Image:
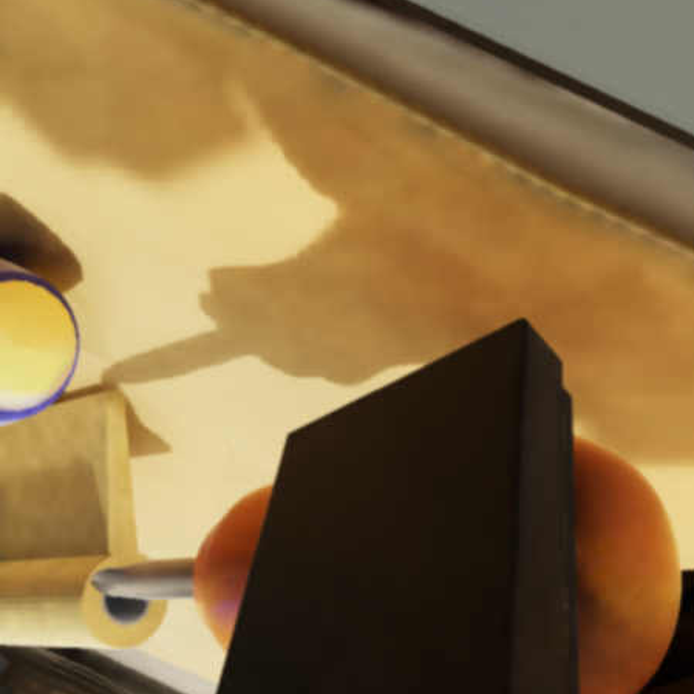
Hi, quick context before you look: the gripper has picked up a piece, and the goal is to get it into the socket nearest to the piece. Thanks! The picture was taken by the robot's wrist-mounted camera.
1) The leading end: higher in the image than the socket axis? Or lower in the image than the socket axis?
higher

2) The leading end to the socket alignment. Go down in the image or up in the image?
down

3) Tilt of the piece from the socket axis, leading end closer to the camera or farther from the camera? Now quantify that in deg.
0°

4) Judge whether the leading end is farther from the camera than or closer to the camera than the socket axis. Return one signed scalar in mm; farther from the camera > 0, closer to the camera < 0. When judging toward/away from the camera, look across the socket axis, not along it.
-10

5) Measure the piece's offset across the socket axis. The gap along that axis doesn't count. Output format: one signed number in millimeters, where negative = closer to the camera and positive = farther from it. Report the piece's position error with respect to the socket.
-10

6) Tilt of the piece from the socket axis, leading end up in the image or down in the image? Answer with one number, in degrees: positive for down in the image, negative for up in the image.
-1

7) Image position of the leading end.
(92, 580)

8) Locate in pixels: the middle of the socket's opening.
(126, 599)

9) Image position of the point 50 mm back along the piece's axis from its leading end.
(295, 578)

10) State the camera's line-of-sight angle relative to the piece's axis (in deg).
28°

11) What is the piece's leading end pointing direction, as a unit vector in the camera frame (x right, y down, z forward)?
[-0.74, 0.14, 0.65]

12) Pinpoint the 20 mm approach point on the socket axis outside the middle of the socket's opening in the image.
(195, 598)

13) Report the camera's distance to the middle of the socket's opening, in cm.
19.6 cm

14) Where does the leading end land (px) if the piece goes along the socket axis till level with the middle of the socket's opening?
(70, 580)

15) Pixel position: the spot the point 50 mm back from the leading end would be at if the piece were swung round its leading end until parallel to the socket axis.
(295, 572)
